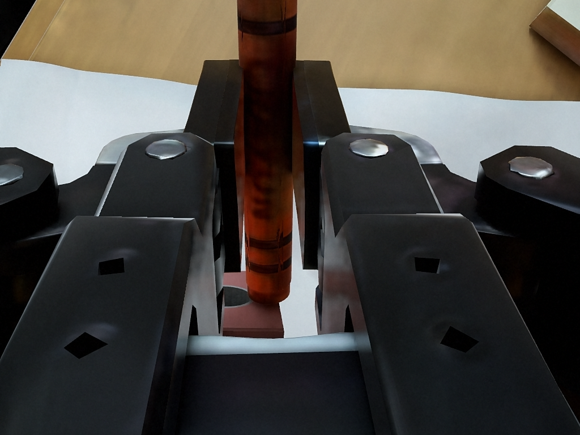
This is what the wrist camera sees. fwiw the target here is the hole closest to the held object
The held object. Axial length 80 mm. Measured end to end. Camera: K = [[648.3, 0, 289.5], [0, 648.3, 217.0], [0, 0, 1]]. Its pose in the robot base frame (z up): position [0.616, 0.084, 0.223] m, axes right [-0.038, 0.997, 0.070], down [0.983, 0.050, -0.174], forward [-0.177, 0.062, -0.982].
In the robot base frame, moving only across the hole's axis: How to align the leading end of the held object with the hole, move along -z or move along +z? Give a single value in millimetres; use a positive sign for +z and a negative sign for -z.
-0.1

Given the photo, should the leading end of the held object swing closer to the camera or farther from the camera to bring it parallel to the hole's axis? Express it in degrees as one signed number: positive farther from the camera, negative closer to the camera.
-16.8

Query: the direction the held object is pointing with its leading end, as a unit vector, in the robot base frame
[0.70, 0.06, -0.71]

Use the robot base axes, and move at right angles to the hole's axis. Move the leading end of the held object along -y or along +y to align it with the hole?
-y

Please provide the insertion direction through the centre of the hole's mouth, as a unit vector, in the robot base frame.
[0.88, 0.00, -0.48]

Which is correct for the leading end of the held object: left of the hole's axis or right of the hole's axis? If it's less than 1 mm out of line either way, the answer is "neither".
right

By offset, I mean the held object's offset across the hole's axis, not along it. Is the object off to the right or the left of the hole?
It's off to the right.

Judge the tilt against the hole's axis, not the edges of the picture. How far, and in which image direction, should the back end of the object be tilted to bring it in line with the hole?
3.7° to the right

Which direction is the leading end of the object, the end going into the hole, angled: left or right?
right
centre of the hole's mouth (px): [224, 296]
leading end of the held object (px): [268, 294]
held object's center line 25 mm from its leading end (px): [267, 202]
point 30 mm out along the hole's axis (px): [229, 166]
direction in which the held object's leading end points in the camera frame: [-0.01, 0.81, 0.58]
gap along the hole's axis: 1.0 mm
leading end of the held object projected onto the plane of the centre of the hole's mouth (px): [268, 298]
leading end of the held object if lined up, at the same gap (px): [224, 291]
